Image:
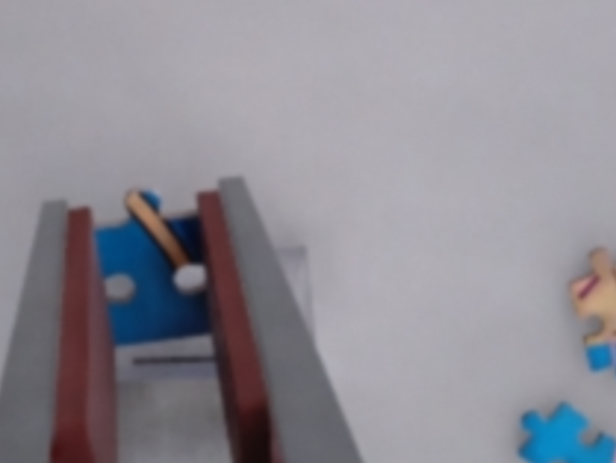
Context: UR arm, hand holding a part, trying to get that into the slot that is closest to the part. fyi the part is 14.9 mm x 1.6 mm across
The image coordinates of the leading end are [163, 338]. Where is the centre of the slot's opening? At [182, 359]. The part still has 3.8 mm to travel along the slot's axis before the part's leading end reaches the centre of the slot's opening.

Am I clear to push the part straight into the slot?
No. Tilt the part's rear end 20° away from the camera, pivoting on its leading end. Turn it 15° clockwise, as seen from its rear end. Shift the part 2 mm right. Then push it straight in.

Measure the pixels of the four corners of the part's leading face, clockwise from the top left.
[110, 341], [214, 327], [216, 334], [110, 348]

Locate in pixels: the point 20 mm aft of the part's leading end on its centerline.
[145, 220]

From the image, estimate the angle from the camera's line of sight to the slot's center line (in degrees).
67°

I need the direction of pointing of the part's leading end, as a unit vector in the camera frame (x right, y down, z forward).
[0.15, 0.88, 0.46]

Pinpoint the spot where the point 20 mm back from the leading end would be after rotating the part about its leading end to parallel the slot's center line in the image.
[143, 201]

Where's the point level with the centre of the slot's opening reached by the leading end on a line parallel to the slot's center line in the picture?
[166, 362]

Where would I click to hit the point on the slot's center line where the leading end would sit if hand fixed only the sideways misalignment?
[178, 335]
